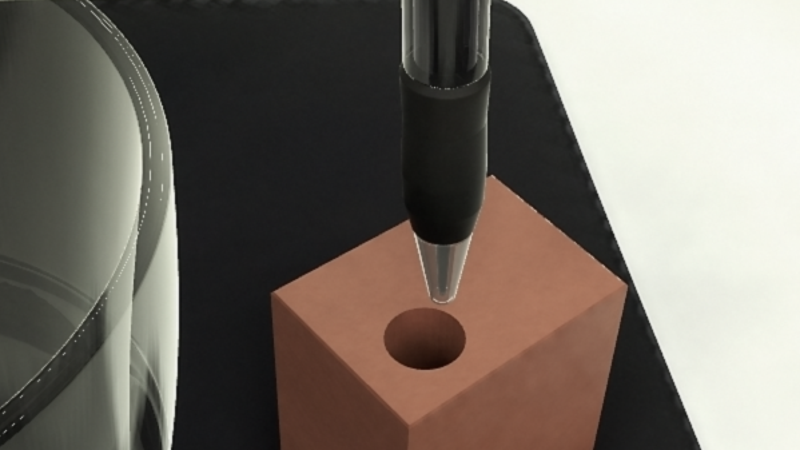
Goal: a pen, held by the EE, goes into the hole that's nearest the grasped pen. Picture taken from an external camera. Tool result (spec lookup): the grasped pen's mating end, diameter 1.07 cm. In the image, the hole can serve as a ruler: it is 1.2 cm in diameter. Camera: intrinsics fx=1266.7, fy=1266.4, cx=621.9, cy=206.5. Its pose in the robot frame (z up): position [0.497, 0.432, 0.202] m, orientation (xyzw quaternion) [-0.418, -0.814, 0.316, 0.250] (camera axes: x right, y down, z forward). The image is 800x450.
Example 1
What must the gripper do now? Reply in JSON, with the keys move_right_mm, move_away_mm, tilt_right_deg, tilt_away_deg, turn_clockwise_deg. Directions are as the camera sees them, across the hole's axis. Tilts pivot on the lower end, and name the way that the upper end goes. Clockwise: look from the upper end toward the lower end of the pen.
{"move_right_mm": -2.1, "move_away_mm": 4.9, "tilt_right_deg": 2, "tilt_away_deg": -1, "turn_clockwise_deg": 0}

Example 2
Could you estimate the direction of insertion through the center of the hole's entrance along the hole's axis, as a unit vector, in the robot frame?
[0.00, 0.00, -1.00]

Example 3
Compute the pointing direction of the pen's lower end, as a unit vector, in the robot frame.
[-0.01, 0.04, -1.00]
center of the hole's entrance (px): (425, 338)
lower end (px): (442, 296)
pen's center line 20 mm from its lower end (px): (443, 188)
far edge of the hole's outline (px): (427, 307)
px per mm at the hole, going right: 6.9
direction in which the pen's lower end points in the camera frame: [-0.11, 0.73, 0.67]

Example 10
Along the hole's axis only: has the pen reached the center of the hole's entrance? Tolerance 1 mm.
no
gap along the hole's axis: 1.46 cm
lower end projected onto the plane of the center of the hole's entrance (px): (437, 364)
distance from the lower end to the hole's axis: 0.53 cm
